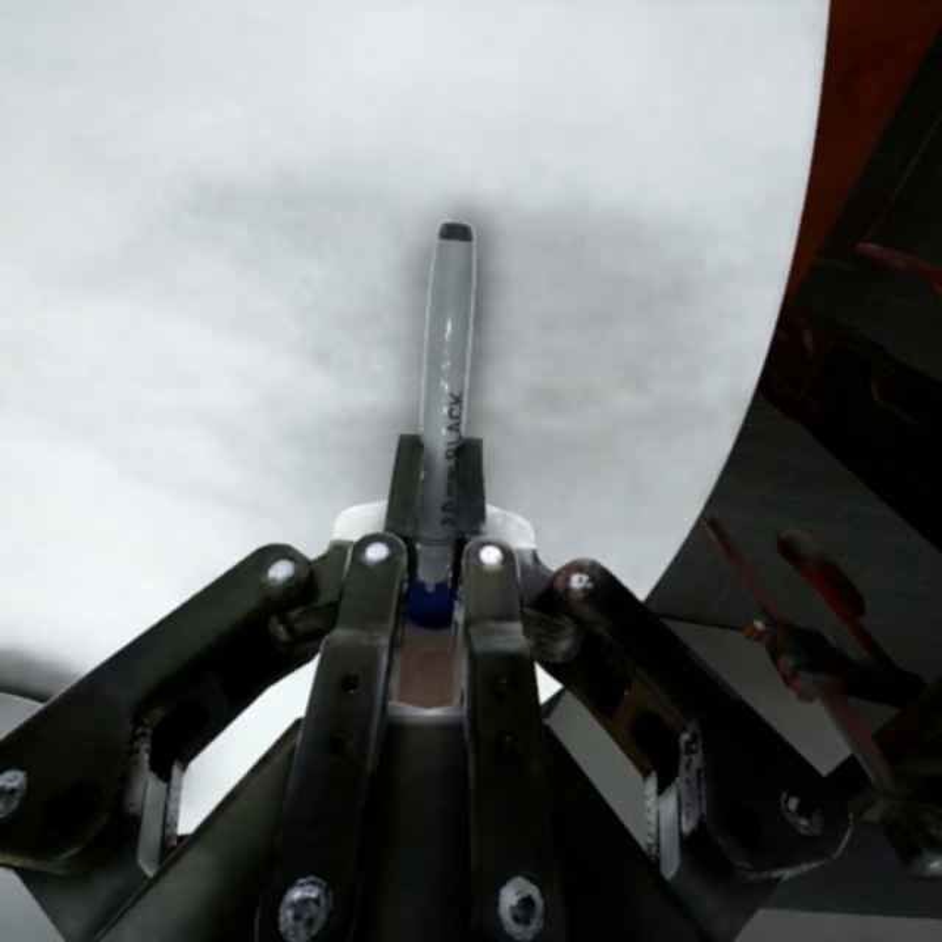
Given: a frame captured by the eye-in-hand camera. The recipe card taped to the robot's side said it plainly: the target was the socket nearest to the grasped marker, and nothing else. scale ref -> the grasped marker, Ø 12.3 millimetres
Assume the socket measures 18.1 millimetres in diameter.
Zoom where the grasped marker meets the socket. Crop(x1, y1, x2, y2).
crop(330, 450, 550, 670)
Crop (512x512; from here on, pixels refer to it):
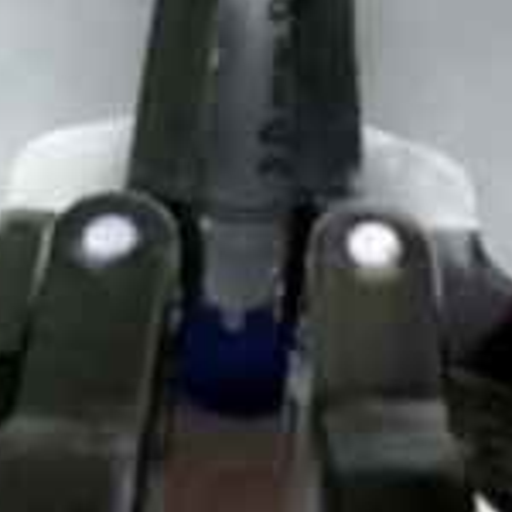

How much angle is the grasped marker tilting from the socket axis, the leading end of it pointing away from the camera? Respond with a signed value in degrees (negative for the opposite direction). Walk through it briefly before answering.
If it were straight, the grasped marker would be seen about 42° from end-on
It's seen about 53° from end-on
Its tail end leans 53 - 42 = 11° farther from the camera, so its leading end points closer to the camera
Answer: -11

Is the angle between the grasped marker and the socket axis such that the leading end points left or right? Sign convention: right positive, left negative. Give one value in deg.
+1

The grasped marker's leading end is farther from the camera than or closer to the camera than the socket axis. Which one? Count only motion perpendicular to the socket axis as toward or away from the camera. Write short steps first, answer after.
Leading end at [233, 329], socket at [241, 359]
Gap along the axis ≈ 1.9 mm
Pushed straight in, it lands at [232, 339]
Its miss has a component of 19.7 px farther from the camera
Scale that way ≈ 5.89 px/mm
Offset = 19.7 / 5.89 = 3.3 mm
Answer: farther
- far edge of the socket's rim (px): [246, 308]
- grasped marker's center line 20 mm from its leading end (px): [242, 197]
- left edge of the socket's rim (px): [172, 354]
